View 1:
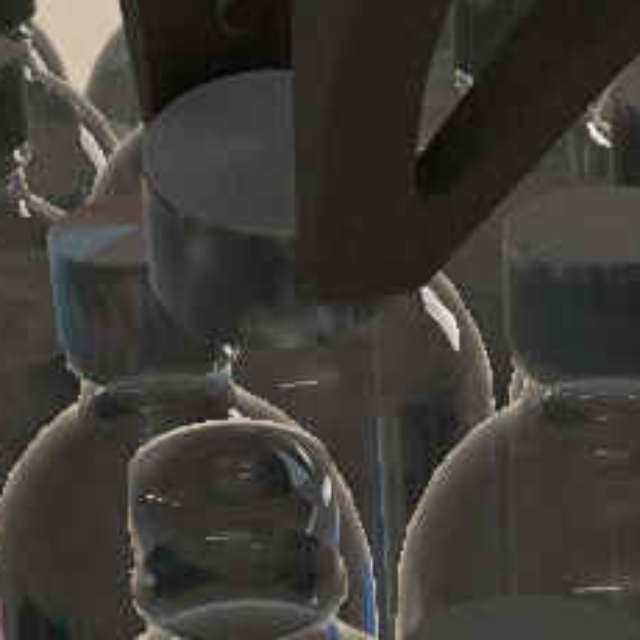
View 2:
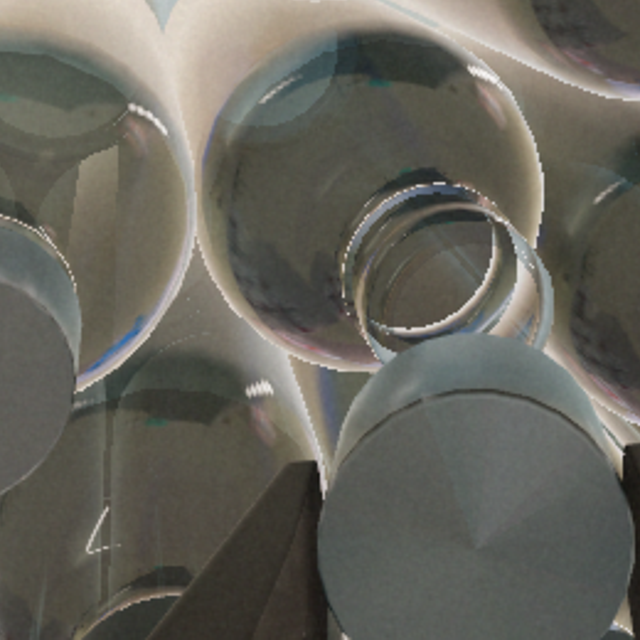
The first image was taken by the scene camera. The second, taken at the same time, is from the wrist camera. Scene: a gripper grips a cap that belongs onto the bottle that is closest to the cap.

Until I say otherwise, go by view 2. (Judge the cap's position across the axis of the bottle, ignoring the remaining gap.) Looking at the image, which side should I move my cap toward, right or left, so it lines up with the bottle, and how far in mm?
Right, 9 mm

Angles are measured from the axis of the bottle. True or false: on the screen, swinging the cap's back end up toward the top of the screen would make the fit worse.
True

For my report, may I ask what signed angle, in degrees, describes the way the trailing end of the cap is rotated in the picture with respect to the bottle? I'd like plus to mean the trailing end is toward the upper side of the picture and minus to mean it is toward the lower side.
+6.9°

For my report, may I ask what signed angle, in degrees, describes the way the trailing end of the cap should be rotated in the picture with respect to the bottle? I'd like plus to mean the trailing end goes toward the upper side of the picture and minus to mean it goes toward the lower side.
-6.9°

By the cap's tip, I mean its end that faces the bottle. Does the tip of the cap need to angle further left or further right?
Further left

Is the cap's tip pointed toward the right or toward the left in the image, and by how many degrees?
Toward the right, 16.1°

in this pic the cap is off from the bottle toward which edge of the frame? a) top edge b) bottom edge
b

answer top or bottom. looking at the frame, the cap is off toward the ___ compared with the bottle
bottom

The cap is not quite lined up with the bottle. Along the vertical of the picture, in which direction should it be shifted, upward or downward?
Upward
